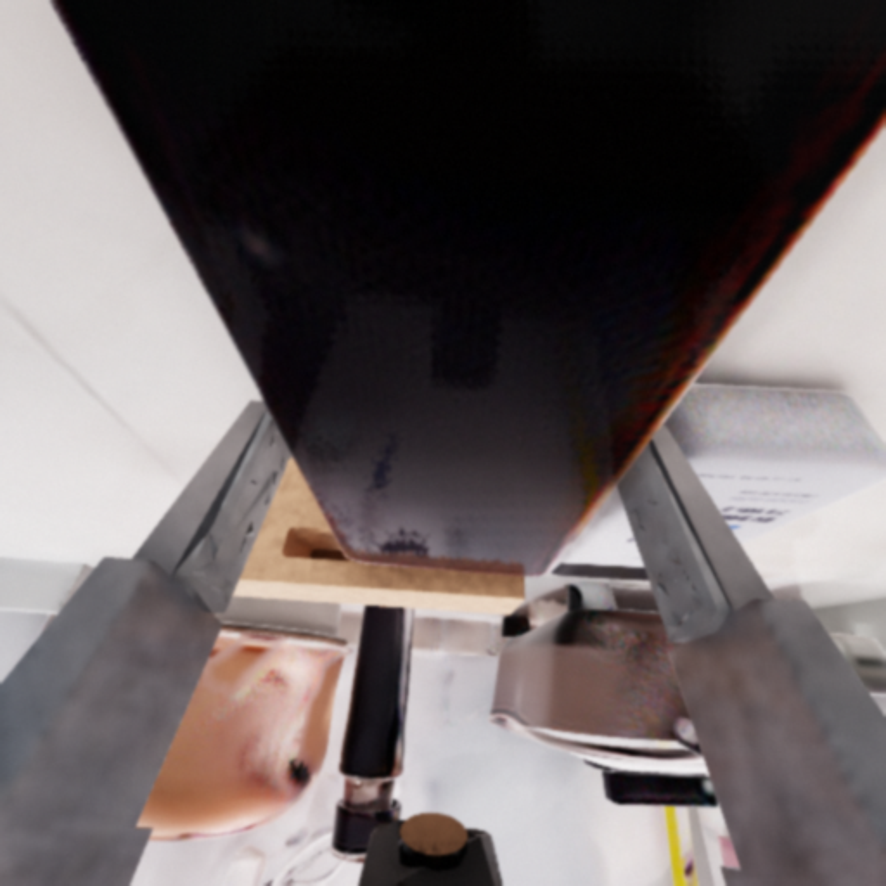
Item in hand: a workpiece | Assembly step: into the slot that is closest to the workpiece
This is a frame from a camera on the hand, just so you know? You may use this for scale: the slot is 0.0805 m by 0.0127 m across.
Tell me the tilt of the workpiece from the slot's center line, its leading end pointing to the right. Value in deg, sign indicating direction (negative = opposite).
-2
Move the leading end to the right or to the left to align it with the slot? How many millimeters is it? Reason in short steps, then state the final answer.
Leading end at (447,560), slot at (382,547)
Gap along the axis ≈ 2.0 mm
Pushed straight in, it lands at (447,562)
Its miss has a component of 59.4 px to the right
Scale that way ≈ 2.52 px/mm
Offset = 59.4 / 2.52 = 23.6 mm
Final answer: Left, 23.6 mm
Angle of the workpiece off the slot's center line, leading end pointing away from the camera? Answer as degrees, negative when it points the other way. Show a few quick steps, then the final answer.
If it were straight, the workpiece would be seen about 15° from end-on
It's seen about 19° from end-on
Its rear end leans 19 - 15 = 4° further from the camera, so its leading end points nearer to the camera
Final answer: -4
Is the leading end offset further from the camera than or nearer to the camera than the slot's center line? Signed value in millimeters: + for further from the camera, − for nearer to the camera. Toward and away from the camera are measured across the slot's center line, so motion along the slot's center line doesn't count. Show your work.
Leading end at (447,560), slot at (382,547)
Gap along the axis ≈ 2.0 mm
Pushed straight in, it lands at (447,562)
Its miss has a component of 31.7 px nearer to the camera
Scale that way ≈ 2.48 px/mm
Offset = 31.7 / 2.48 = 12.8 mm
Final answer: -12.8
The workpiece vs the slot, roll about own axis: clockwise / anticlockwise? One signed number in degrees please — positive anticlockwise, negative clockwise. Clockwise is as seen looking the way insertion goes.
-1
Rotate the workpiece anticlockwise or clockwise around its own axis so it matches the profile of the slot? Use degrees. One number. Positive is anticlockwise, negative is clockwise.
1
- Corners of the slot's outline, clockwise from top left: (289,526), (482,538), (481,569), (280,556)
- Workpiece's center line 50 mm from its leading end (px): (452,500)
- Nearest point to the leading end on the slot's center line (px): (381,545)
